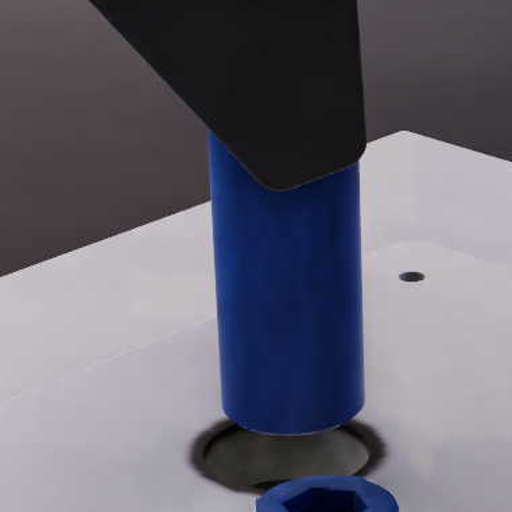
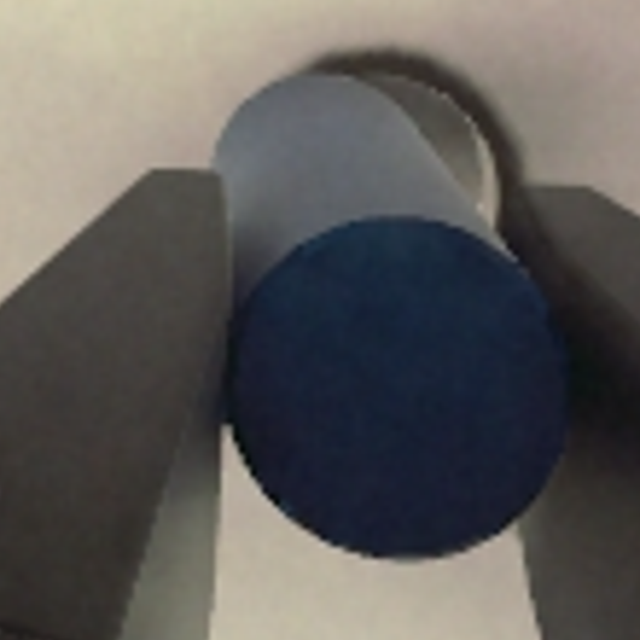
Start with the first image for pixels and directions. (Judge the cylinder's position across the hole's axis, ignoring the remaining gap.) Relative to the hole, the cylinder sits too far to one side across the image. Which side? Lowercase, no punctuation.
right
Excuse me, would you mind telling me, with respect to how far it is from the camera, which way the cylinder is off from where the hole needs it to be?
Too far from the camera
